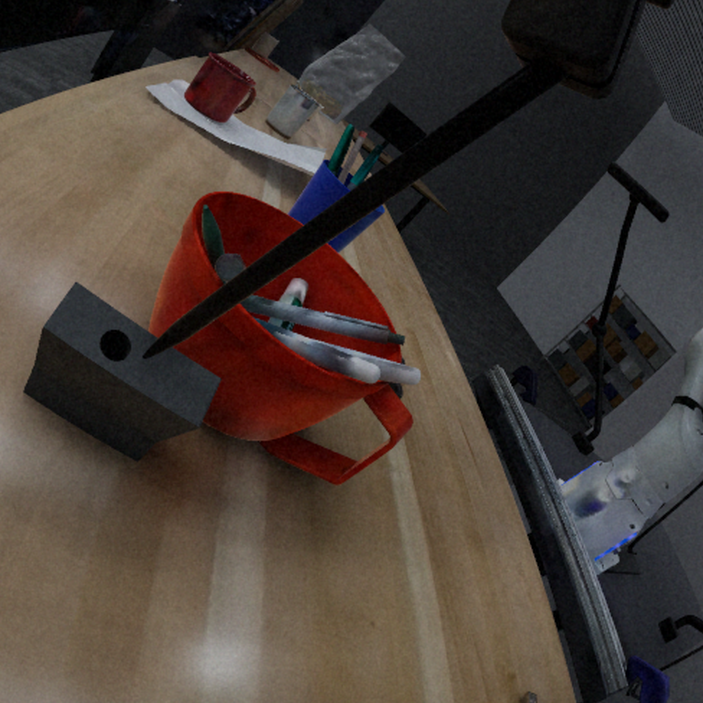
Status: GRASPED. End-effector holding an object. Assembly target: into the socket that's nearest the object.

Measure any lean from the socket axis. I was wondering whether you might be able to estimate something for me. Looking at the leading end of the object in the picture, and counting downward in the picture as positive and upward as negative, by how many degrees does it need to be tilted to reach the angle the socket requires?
-9°

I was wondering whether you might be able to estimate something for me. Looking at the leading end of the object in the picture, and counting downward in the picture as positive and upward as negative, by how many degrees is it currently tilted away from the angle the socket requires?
+9°

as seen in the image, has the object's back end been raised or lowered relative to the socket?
it's been raised.

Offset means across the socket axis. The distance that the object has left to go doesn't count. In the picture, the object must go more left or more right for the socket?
More left

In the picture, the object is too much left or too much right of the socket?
Too much right

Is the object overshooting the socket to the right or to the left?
right

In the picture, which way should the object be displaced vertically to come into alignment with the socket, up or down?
Up

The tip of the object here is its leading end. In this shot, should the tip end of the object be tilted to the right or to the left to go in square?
It should be tilted to the right.

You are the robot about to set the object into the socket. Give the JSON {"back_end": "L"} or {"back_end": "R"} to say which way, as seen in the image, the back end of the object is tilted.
{"back_end": "R"}

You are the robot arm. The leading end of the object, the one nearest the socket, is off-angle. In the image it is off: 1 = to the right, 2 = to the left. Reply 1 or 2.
2
